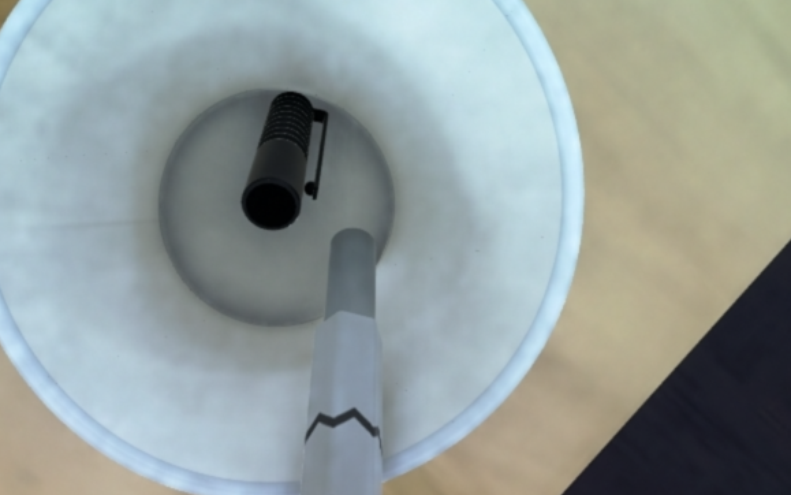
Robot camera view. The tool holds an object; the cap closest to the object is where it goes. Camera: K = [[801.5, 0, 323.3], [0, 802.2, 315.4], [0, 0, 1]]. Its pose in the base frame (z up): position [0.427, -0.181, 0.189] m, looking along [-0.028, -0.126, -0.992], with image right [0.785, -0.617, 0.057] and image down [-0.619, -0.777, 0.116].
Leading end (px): [352, 247]
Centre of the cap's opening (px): [270, 205]
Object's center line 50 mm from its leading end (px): [343, 440]
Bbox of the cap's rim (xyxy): [246, 183, 295, 227]
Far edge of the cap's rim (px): [268, 227]
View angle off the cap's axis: 31 degrees
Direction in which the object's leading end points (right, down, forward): [0.05, -0.63, 0.77]
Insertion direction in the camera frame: [0.06, -0.62, 0.78]
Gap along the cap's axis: 11.8 mm
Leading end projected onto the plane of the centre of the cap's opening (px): [354, 215]
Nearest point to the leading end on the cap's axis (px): [263, 236]
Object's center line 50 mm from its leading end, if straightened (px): [341, 436]
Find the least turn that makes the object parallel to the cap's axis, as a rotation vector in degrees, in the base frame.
[-1, 0, 0]
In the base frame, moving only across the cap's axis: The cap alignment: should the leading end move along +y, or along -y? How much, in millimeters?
+y, 12.3 mm
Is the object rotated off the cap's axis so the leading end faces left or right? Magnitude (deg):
Left, 1 degree
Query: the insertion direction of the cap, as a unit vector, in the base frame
[0.41, 0.34, -0.85]
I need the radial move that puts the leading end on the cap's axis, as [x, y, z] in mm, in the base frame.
[-12.3, 12.3, -1.0]
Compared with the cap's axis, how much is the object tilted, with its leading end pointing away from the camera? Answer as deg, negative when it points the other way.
-1
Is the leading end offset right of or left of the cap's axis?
Right
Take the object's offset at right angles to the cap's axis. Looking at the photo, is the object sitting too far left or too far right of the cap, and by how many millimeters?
Too far right, 17.4 mm
